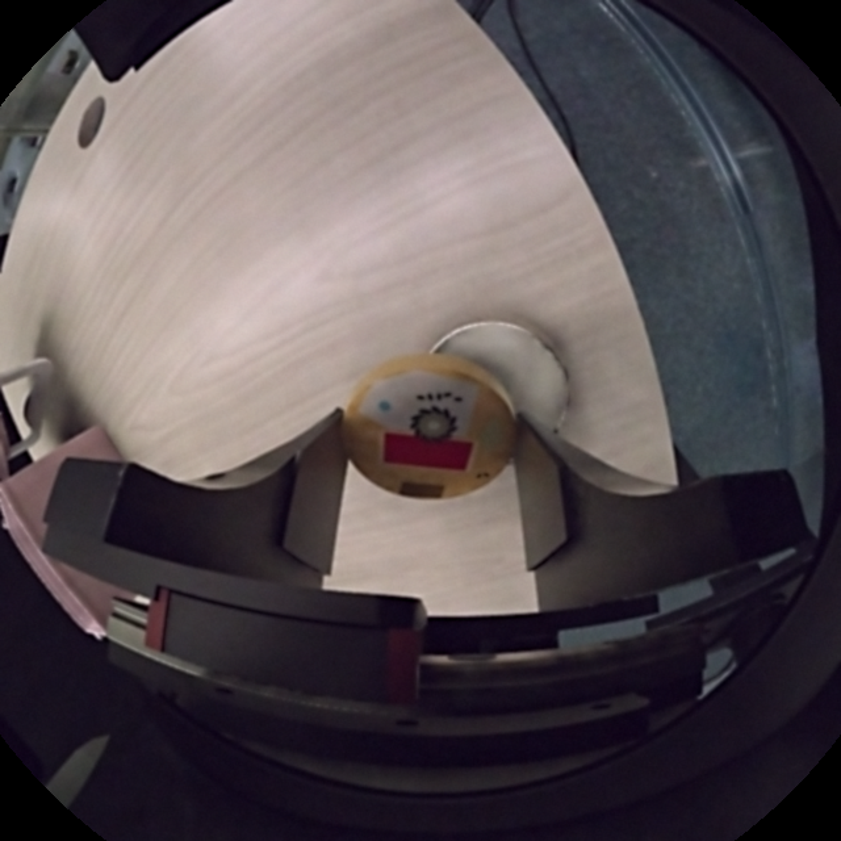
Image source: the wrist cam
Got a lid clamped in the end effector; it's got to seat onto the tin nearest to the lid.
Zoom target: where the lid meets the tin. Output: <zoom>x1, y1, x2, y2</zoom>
<zoom>210, 170, 650, 610</zoom>
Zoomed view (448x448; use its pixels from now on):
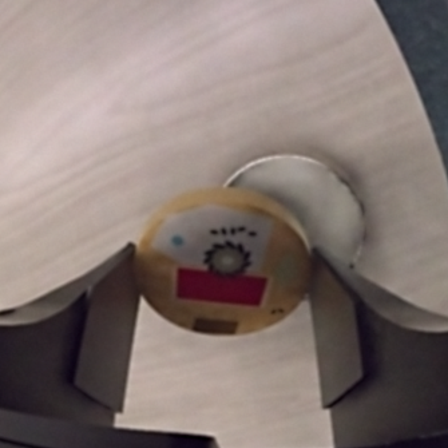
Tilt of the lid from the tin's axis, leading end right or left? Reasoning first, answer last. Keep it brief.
Leading end at (222, 264)
10 mm back along its center line: (222, 281)
If it were straight, that would be at (218, 275)
The difference has a component of 5.2 px right
At about 2.64 px/mm, that's 5.2 / 2.64 = 2.0 mm
Its tail end leans asin(2.0 / 10) = 12° that way, so its leading end points left
=> left
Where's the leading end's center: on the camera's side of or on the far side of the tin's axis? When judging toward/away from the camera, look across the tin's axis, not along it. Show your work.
Leading end at (222, 264), tin at (286, 234)
Gap along the axis ≈ 12.7 mm
Pushed straight on, it lands at (228, 251)
Its miss has a component of 31.3 px away from the camera
Scale that way ≈ 2.18 px/mm
Offset = 31.3 / 2.18 = 14.4 mm
=> far side
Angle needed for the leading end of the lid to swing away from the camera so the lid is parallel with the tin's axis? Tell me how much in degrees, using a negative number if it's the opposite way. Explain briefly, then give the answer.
Leading end at (222, 264)
10 mm back along its center line: (222, 281)
If it were straight, that would be at (218, 275)
The difference has a component of 4.7 px away from the camera
At about 2.3 px/mm, that's 4.7 / 2.3 = 2.0 mm
Its tail end leans asin(2.0 / 10) = 12° that way, so its leading end points towards the camera
=> 12
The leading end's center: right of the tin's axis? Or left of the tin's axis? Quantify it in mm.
left, 22.0 mm
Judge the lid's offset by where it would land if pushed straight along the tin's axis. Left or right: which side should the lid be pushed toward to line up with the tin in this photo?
right
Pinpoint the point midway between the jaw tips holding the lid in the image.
(223, 242)
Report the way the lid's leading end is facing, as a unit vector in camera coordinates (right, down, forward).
[0.04, -0.62, 0.78]
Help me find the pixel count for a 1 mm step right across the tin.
2.4
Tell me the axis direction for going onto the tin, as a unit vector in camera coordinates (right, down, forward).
[0.20, -0.41, 0.89]
